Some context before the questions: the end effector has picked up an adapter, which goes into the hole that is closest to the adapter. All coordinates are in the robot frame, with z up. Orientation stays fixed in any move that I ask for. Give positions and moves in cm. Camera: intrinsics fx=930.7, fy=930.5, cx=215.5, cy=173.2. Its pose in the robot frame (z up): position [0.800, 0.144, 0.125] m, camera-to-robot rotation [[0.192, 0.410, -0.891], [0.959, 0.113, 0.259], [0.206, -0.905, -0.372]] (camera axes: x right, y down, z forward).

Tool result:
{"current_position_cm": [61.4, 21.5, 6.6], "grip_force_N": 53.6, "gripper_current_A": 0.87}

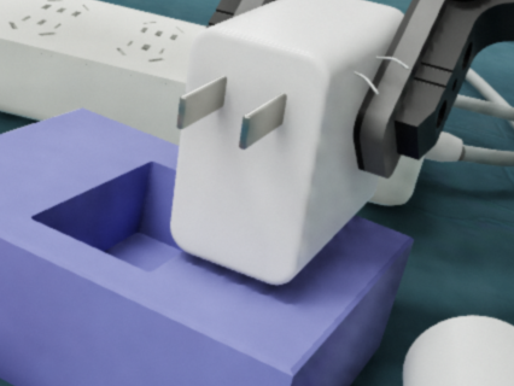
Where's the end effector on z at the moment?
6.6
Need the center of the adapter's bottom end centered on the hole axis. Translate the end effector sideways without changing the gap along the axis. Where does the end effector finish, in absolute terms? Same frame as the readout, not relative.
[60.3, 18.8, 6.6]
